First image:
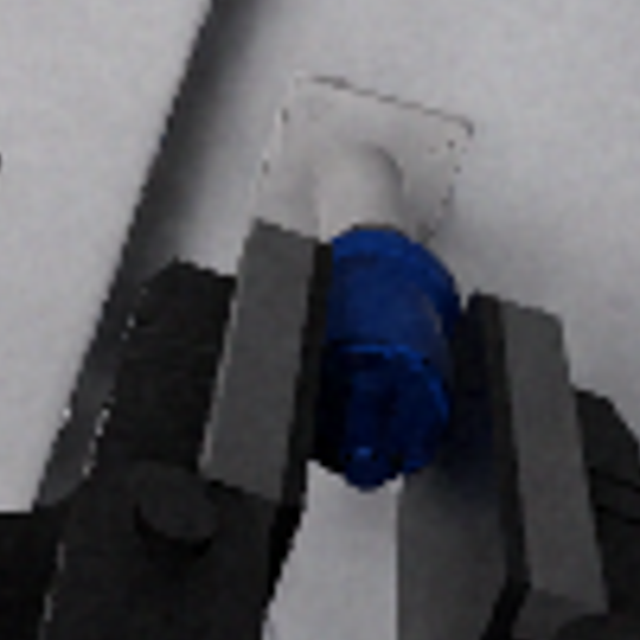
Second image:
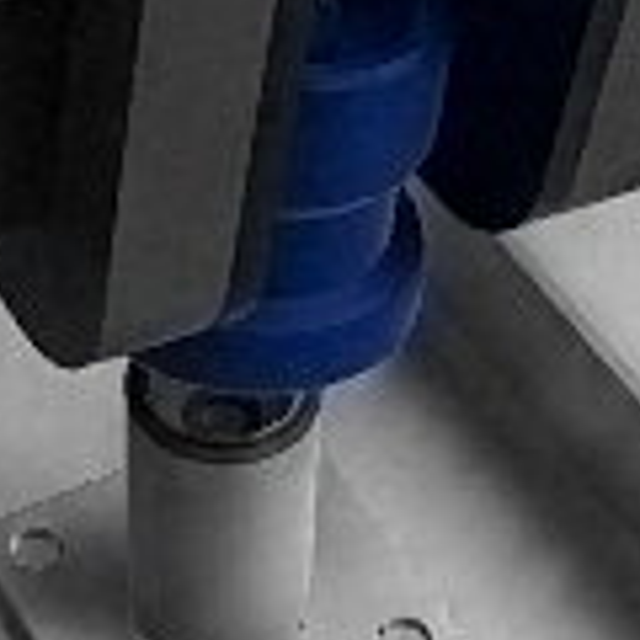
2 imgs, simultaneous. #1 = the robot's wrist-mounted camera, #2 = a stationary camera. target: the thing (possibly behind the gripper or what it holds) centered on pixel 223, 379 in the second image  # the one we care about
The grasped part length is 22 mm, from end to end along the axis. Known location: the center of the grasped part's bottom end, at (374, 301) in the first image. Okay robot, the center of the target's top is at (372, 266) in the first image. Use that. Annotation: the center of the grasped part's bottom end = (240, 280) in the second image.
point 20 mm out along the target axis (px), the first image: (396, 407)
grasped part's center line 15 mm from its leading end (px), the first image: (367, 413)
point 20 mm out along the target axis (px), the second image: (235, 21)
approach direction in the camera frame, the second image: [-0.11, 0.80, 0.59]
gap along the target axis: 6.1 mm
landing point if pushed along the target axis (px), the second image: (237, 380)
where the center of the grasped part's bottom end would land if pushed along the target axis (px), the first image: (368, 262)
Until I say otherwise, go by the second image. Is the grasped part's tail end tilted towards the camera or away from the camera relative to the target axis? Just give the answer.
away
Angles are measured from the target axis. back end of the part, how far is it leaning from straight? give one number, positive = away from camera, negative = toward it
+6°
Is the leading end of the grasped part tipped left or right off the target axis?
left
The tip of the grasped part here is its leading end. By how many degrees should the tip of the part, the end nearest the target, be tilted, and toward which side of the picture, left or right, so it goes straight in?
4° to the right
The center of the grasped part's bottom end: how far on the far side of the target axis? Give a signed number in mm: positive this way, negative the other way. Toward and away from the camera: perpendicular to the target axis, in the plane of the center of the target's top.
0.0
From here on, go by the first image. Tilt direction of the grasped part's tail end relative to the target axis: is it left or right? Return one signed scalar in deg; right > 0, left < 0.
-8
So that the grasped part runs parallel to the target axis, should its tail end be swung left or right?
right
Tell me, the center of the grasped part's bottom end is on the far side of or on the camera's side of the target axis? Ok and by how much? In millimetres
0.5 mm to the camera's side
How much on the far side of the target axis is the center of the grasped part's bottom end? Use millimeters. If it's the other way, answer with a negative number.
-0.5
